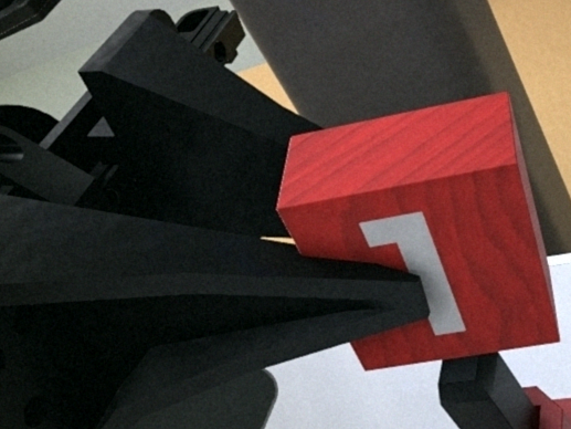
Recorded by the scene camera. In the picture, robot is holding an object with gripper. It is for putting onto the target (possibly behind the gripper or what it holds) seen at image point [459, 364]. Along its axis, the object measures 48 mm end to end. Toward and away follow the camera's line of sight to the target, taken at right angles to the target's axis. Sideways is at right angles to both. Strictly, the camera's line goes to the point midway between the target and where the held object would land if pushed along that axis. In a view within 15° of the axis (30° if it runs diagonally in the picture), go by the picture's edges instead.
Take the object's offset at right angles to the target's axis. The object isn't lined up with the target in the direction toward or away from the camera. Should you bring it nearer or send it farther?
Nearer

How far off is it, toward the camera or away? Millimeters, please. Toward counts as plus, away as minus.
-4.2 mm

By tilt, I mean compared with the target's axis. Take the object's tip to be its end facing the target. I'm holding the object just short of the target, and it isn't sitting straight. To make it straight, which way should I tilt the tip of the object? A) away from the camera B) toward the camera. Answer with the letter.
B

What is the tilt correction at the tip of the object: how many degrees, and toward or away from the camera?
7.6° toward the camera

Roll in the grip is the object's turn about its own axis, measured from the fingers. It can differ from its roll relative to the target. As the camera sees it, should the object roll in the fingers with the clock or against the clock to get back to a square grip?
with the clock

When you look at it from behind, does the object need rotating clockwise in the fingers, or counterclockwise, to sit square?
clockwise

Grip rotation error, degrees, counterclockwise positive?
+13.4°

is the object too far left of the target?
no

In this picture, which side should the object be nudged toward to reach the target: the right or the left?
It should be nudged toward the left.

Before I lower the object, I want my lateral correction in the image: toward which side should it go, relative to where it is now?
The left.

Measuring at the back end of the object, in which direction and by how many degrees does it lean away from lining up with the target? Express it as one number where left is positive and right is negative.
-8.7°

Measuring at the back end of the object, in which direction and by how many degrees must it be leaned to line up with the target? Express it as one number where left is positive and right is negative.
+8.7°

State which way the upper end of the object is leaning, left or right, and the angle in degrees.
Right, 8.7 degrees

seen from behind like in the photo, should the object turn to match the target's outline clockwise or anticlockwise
clockwise
